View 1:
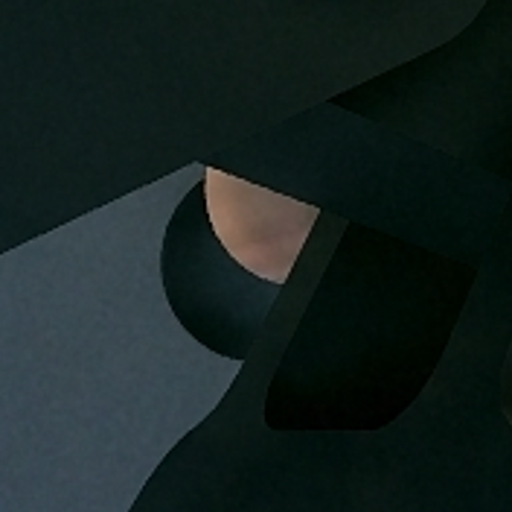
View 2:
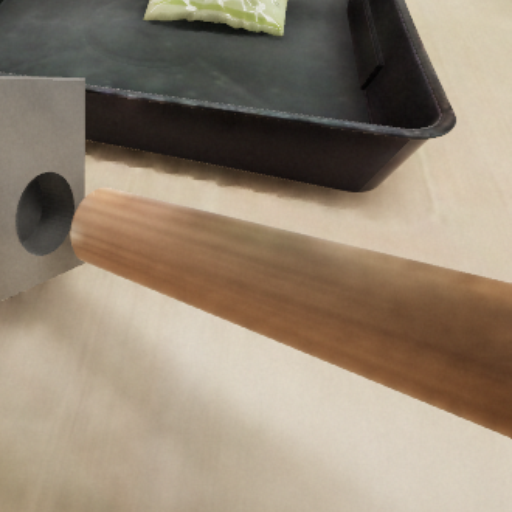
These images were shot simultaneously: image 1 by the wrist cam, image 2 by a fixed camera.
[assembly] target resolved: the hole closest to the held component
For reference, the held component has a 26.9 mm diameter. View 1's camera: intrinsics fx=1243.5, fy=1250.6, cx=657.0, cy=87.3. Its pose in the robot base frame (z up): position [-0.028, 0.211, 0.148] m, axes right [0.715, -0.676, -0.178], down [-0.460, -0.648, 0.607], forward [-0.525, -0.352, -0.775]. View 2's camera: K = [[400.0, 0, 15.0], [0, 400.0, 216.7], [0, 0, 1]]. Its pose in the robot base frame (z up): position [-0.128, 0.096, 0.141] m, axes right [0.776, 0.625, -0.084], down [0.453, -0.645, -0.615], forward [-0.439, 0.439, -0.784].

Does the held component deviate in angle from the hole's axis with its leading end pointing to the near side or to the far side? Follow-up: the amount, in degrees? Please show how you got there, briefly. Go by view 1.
Leading end at (292, 191)
10 mm back along its center line: (323, 182)
If it were straight, that would be at (318, 184)
The difference has a component of 6.1 px to the far side
At about 6.98 px/mm, that's 6.1 / 6.98 = 0.9 mm
Its back end leans asin(0.9 / 10) = 5° that way, so its leading end points to the near side
Answer: Near side, 5 deg
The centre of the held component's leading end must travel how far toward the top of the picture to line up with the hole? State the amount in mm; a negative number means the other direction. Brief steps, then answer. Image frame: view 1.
Leading end at (292, 191), hole at (265, 259)
Gap along the axis ≈ 14.1 mm
Pushed straight in, it lands at (260, 201)
Its miss has a component of 56.7 px toward the top of the picture
Scale that way ≈ 6.57 px/mm
Offset = 56.7 / 6.57 = 8.6 mm
Answer: -8.6
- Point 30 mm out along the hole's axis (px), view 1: (339, 244)
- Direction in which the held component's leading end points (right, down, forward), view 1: [-0.64, 0.19, 0.74]
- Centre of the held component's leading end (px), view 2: (92, 223)
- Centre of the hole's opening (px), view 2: (47, 214)
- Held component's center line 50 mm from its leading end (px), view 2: (245, 273)
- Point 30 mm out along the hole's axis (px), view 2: (118, 229)
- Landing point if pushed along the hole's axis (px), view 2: (62, 217)
